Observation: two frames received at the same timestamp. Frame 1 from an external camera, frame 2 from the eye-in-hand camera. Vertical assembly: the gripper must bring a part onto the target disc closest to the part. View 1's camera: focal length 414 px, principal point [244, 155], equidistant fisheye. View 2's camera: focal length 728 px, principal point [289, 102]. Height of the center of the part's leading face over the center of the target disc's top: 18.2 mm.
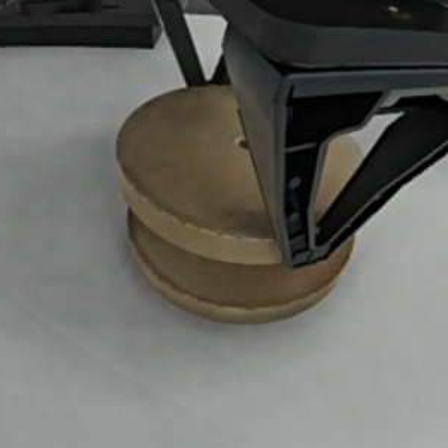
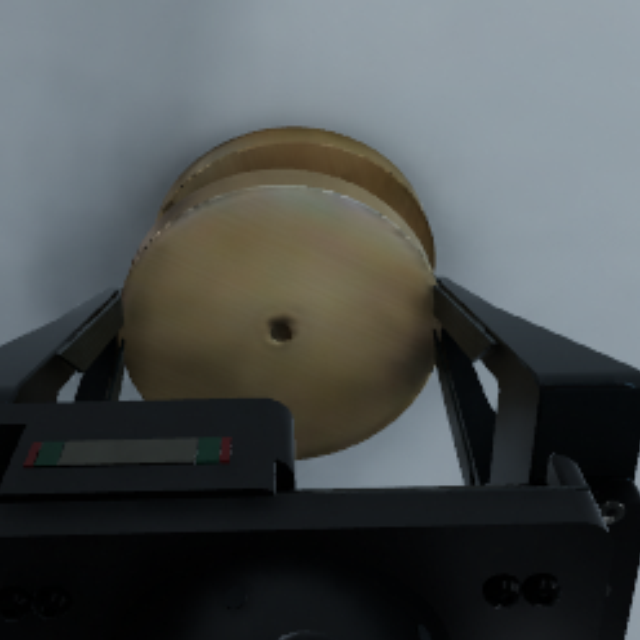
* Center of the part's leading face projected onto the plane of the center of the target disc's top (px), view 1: [238, 202]
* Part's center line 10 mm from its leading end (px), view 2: [280, 331]
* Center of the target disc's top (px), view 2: [292, 271]
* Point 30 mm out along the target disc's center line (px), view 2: [295, 335]
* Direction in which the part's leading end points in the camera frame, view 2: [-0.02, -0.32, 0.95]

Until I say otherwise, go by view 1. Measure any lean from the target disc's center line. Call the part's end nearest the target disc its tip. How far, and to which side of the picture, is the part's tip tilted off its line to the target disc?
4° to the left

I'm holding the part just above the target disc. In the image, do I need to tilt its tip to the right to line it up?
Yes
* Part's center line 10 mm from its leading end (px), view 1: [245, 145]

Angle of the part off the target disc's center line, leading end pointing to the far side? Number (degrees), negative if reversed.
-2

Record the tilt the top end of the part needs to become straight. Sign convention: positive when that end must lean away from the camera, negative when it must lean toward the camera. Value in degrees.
-2°
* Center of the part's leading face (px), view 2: [280, 310]
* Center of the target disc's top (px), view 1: [243, 208]
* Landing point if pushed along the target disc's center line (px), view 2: [280, 273]
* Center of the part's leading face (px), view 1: [241, 167]

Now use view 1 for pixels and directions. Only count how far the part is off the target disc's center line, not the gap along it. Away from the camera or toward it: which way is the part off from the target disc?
away

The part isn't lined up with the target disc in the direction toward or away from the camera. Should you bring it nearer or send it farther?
Nearer
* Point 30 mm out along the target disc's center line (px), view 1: [249, 148]
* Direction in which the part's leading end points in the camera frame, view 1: [-0.14, 0.80, 0.59]
